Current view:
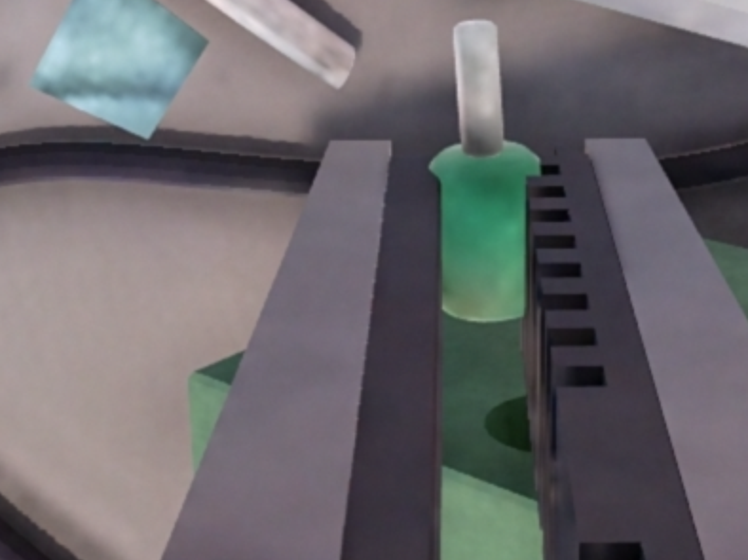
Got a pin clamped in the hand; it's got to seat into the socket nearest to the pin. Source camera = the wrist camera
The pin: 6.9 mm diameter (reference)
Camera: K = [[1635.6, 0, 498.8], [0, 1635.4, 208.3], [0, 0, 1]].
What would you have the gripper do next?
Tilt the pin's rear end 3.7° right, pivoting on its leading end. Shift the pin 4 mm right and 5 mm farther from the camera. Then push it straight in.
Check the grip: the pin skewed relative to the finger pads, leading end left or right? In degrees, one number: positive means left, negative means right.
-3.6
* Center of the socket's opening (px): (552, 422)
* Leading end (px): (493, 302)
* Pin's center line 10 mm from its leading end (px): (482, 138)
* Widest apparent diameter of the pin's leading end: 119 px
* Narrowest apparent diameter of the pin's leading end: 44 px
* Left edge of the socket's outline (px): (483, 422)
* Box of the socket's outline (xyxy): [484, 393, 621, 454]
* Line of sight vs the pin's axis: 68.3°
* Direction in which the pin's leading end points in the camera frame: [0.06, 0.95, 0.32]
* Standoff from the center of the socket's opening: 10 mm
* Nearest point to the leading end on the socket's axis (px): (555, 275)
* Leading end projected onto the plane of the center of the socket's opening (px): (492, 455)
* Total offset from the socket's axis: 6 mm
